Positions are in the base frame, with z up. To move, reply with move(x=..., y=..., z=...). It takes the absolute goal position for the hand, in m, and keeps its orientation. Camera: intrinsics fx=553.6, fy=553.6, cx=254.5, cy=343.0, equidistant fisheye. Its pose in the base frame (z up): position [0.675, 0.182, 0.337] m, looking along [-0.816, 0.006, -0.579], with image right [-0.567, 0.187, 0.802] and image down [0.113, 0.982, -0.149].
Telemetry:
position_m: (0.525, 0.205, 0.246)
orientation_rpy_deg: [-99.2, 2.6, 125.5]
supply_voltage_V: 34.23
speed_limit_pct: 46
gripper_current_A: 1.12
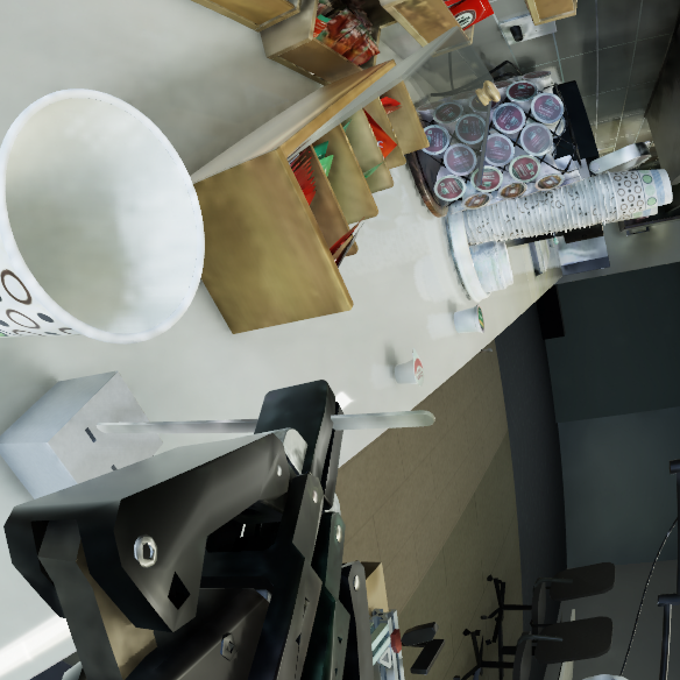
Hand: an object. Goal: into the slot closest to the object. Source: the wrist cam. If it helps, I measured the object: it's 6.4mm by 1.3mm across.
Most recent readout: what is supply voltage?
34.23 V

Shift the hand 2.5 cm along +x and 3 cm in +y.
move(x=0.550, y=0.235, z=0.246)
